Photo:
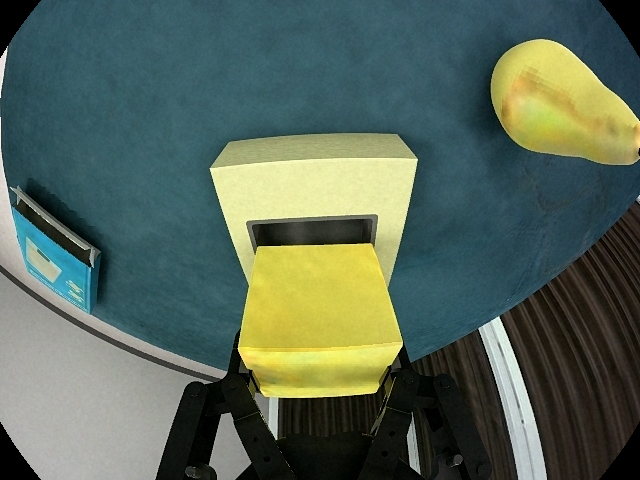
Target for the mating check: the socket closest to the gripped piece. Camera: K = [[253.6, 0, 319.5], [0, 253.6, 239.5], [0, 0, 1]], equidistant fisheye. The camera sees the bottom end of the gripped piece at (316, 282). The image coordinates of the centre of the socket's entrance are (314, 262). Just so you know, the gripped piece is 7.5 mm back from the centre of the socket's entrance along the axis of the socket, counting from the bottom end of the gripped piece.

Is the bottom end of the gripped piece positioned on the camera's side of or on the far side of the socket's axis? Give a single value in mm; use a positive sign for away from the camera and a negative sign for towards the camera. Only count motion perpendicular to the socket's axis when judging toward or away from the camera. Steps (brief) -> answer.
Leading end at (316, 282), socket at (314, 262)
Gap along the axis ≈ 7.5 mm
Pushed straight in, it lands at (315, 273)
Its miss has a component of 11.1 px away from the camera
Scale that way ≈ 0.94 px/mm
Offset = 11.1 / 0.94 = 11.8 mm
Final answer: 11.8
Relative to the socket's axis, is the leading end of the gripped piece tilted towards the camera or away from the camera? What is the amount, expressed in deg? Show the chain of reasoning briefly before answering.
If it were straight, the gripped piece would be seen about 52° from end-on
It's seen about 48° from end-on
Its rear end leans 52 - 48 = 4° towards the camera, so its leading end points away from the camera
Final answer: away, 4°
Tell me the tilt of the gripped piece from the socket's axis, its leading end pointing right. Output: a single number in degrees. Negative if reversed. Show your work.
Leading end at (316, 282)
50 mm back along its center line: (318, 347)
If it were straight, that would be at (318, 349)
The difference has a component of 0.7 px right
At about 1.76 px/mm, that's 0.7 / 1.76 = 0.4 mm
Its rear end leans asin(0.4 / 50) = 0° that way
Final answer: 0
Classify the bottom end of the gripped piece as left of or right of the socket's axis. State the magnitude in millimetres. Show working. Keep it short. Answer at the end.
Leading end at (316, 282), socket at (314, 262)
Gap along the axis ≈ 7.5 mm
Pushed straight in, it lands at (315, 273)
Its miss has a component of 0.9 px right
Scale that way ≈ 1.45 px/mm
Offset = 0.9 / 1.45 = 0.6 mm
Final answer: right, 0.6 mm
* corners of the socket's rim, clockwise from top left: (250, 224), (374, 218), (363, 290), (271, 294)
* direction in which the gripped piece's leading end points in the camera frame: [-0.04, -0.62, 0.78]
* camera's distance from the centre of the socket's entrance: 17.1 cm
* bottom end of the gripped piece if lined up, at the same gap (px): (315, 271)
